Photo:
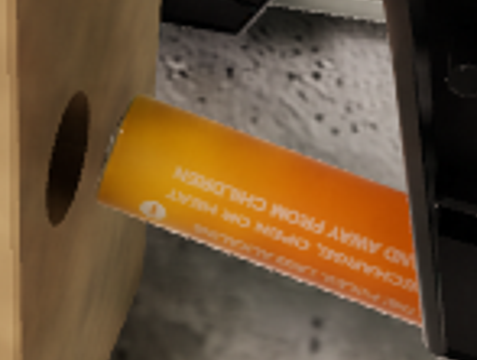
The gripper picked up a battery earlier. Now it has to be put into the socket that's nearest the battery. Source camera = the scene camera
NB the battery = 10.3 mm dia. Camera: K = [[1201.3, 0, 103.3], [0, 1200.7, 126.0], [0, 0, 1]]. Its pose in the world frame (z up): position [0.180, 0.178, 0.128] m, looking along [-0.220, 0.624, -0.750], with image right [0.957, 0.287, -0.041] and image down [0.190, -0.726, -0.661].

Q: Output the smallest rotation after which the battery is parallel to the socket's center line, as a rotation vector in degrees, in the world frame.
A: [0, -13, 2]

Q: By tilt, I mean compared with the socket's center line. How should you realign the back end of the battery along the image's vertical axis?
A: Tilt it up

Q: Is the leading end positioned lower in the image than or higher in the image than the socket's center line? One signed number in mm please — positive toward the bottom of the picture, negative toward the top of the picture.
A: -2

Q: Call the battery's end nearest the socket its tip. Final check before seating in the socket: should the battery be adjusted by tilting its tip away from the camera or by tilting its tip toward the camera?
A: It should be adjusted by tilting its tip 9.0° away from the camera.

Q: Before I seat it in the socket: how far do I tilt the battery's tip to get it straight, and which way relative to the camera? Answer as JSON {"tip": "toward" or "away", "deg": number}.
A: {"tip": "away", "deg": 9.0}

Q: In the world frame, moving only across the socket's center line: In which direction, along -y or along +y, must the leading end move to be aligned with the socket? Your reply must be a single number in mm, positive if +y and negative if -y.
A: -3

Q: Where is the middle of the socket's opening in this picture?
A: (68, 158)

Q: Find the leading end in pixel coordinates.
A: (110, 144)

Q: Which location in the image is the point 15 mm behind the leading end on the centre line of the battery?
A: (272, 206)

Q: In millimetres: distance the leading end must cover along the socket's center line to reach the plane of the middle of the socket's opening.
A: 3 mm
